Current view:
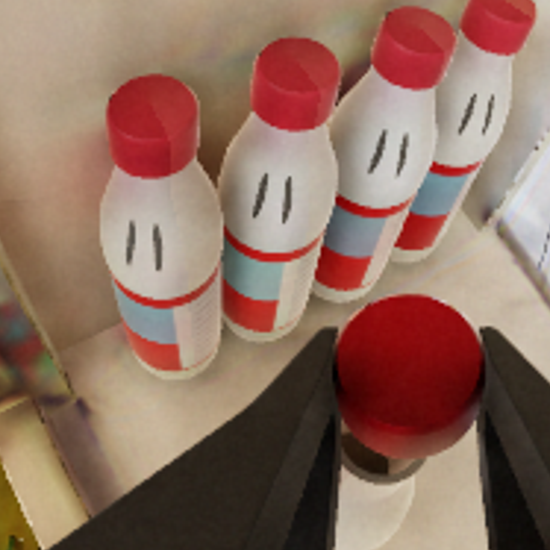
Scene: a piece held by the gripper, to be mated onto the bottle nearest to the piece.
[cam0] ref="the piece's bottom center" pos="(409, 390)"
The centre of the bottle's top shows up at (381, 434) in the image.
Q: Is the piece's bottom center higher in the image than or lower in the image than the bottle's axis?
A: Higher

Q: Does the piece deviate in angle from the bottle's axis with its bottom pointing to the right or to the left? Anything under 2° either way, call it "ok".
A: Right

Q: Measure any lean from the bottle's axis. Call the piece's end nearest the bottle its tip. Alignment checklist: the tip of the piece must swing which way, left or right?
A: left

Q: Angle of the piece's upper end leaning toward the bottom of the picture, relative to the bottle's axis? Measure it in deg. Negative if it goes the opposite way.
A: 0
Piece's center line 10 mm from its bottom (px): (409, 368)
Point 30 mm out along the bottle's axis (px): (420, 386)
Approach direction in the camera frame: [-0.28, 0.49, 0.82]
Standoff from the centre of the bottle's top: 24 mm
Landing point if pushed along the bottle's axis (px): (380, 427)
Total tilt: 15°
